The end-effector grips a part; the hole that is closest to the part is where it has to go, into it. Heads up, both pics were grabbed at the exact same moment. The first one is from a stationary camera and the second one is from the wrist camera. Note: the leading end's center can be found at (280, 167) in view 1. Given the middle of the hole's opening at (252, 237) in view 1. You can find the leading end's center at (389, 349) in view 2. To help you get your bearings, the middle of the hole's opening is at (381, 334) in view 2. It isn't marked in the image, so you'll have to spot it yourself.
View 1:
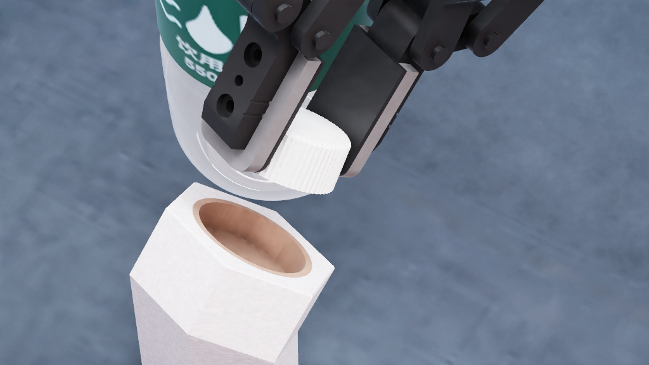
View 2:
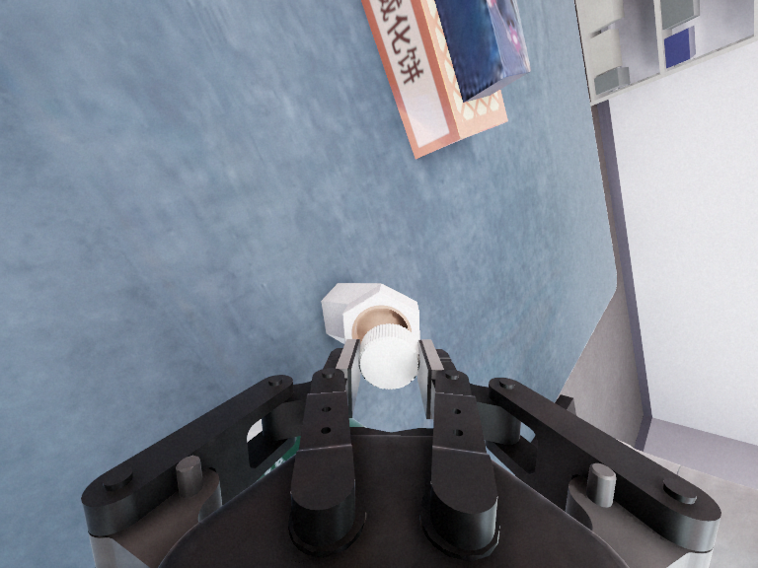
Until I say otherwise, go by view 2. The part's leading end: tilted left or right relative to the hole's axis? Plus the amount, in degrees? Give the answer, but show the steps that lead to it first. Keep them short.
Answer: Leading end at (389, 349)
10 mm back along its center line: (389, 360)
If it were straight, that would be at (388, 358)
The difference has a component of 0.6 px right
At about 2.0 px/mm, that's 0.6 / 2.0 = 0.3 mm
Its rear end leans asin(0.3 / 10) = 2° that way, so its leading end points left
So: 2 deg left
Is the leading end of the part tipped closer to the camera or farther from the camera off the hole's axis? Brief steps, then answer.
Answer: Leading end at (389, 349)
10 mm back along its center line: (389, 360)
If it were straight, that would be at (388, 358)
The difference has a component of 2.3 px farther from the camera
At about 1.84 px/mm, that's 2.3 / 1.84 = 1.2 mm
Its rear end leans asin(1.2 / 10) = 7° that way, so its leading end points closer to the camera
So: Closer
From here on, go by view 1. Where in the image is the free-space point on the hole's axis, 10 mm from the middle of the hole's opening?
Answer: (269, 207)
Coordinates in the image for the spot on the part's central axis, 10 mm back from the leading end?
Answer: (294, 134)
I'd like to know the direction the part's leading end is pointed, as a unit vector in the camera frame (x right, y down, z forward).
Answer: [-0.38, 0.88, 0.28]
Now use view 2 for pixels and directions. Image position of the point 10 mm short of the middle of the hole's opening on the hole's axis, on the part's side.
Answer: (380, 340)
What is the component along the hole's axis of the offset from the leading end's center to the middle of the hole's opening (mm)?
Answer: 23.4
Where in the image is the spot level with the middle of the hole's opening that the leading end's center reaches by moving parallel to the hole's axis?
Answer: (390, 333)
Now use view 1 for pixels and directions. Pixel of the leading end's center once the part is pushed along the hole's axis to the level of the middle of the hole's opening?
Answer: (240, 237)
